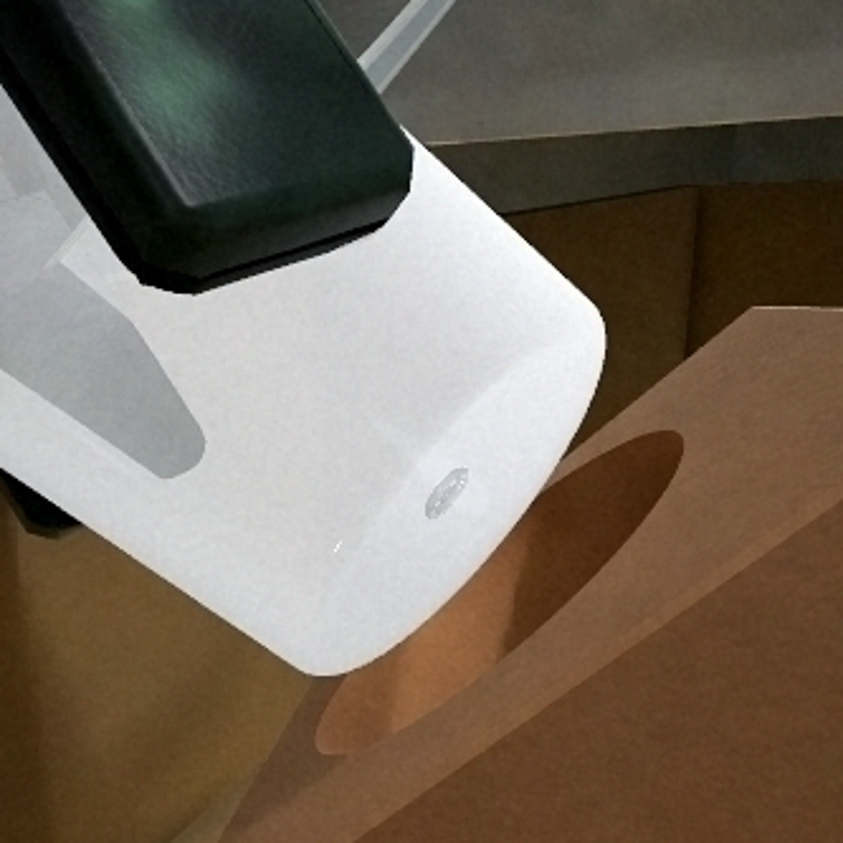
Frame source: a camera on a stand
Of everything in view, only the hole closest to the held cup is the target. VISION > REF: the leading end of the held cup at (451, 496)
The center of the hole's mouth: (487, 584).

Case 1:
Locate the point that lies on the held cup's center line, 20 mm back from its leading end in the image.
(291, 370)
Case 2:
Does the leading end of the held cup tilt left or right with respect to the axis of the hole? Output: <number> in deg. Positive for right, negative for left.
10
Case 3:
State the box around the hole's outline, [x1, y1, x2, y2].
[315, 430, 684, 755]
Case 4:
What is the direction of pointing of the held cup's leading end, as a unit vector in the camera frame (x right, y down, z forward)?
[0.78, 0.60, 0.18]
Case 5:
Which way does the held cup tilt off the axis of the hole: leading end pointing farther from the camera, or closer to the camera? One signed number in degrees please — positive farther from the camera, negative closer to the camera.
9
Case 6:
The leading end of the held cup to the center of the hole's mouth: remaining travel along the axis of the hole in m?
0.009 m
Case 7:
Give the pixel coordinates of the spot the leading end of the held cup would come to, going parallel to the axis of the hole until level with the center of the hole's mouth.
(513, 567)
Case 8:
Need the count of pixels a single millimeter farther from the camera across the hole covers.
2.1
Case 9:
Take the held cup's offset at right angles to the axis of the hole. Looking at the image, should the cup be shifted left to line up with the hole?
Yes
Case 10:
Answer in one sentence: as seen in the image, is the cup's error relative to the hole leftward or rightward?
Its error is rightward.
